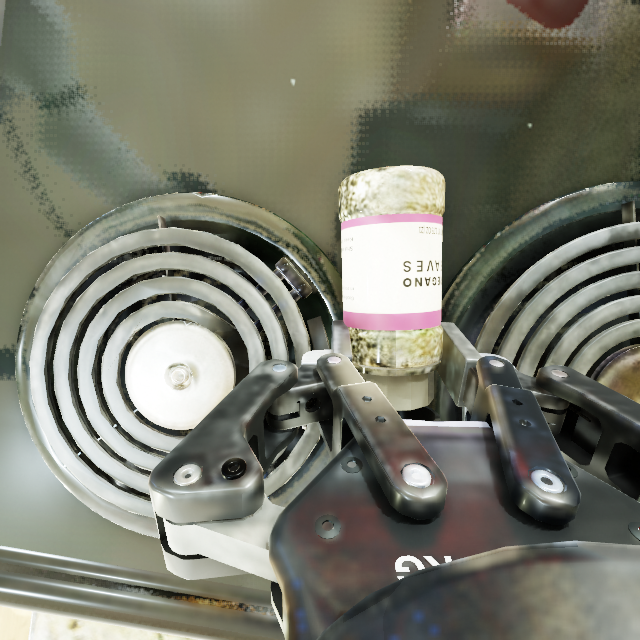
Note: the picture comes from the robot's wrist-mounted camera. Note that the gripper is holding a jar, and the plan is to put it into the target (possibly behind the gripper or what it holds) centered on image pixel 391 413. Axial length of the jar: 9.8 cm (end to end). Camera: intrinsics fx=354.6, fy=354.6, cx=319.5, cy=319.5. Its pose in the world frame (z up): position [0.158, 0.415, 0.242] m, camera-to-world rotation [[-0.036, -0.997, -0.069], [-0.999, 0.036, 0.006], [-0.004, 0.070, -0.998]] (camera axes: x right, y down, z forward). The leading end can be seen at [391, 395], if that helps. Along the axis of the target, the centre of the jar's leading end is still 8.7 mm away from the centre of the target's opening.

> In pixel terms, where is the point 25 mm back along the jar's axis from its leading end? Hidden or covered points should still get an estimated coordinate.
[391, 343]
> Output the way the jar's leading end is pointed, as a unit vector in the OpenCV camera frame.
[0.03, 0.99, 0.13]
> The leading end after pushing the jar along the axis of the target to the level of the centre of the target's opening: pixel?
[391, 413]
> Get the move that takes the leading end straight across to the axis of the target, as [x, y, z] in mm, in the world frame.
[0.0, 0.2, -0.1]
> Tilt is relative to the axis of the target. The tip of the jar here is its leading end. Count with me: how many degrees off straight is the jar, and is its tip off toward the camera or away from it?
3.5 degrees, away from the camera.
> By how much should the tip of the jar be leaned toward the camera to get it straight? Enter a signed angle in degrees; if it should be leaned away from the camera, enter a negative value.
3.5°
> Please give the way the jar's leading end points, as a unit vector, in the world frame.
[-1.00, 0.00, -0.06]
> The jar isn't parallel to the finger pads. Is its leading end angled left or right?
Right
